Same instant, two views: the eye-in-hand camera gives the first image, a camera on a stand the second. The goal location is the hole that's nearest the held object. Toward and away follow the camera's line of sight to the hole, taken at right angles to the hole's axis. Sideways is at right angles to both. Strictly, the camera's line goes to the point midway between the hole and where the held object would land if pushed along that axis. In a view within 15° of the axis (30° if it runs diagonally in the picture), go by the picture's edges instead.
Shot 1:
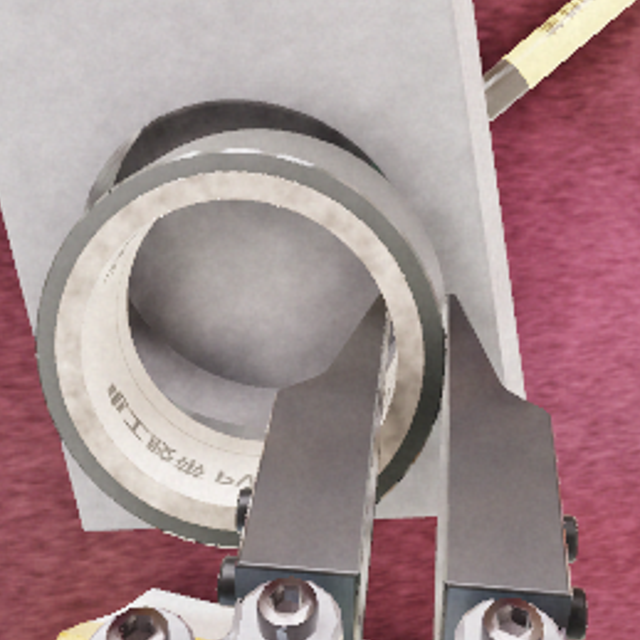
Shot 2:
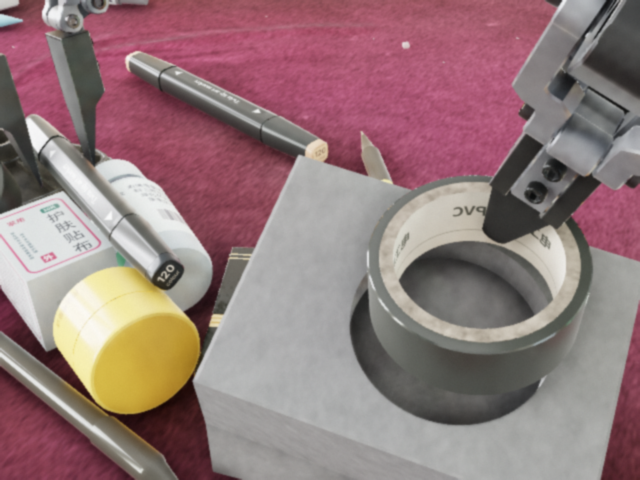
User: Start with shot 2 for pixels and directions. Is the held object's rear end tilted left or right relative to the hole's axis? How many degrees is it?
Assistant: left, 7°
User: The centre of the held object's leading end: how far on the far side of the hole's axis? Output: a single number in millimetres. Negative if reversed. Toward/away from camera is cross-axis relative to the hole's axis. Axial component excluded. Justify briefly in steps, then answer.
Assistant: Shot 2: leading end at (473, 303), hole at (452, 325)
Shot 1: leading end at (263, 309), hole at (246, 270)
Let g be the gap along the axis, d the offset away from shot 2's camera, and s the offset to the right in shot 2
s ≈ 3.4 mm
In shot 2 it looks 7.6 mm out along the axis: 0.43 g + 0.9 d - 0.01 s = 7.6
In shot 1 it looks 3.5 mm out along the axis: 0.46 g - 0.58 d + 0.67 s = 3.5
Solving: g = 8.3 mm, d = 4.5 mm
Final answer: 4.5
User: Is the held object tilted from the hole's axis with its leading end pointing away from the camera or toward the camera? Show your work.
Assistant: If it were straight, the held object would be seen about 27° from end-on
It's seen about 34° from end-on
Its rear end leans 34 - 27 = 7° away from the camera, so its leading end points toward the camera
Final answer: toward
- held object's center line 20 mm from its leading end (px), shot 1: (239, 351)
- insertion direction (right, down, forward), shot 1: [0.16, -0.27, 0.95]
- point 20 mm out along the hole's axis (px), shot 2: (462, 294)
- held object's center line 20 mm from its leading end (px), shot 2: (478, 260)
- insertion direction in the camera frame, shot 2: [-0.01, 0.49, 0.87]
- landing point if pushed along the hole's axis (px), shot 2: (468, 316)
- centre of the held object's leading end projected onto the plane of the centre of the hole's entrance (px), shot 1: (275, 287)
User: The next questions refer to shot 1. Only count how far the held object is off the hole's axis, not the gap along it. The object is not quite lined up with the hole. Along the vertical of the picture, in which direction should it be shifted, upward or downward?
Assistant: Upward
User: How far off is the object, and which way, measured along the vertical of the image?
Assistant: 2.8 mm toward the bottom
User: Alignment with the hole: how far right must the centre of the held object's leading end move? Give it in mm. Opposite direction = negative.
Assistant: -4.9
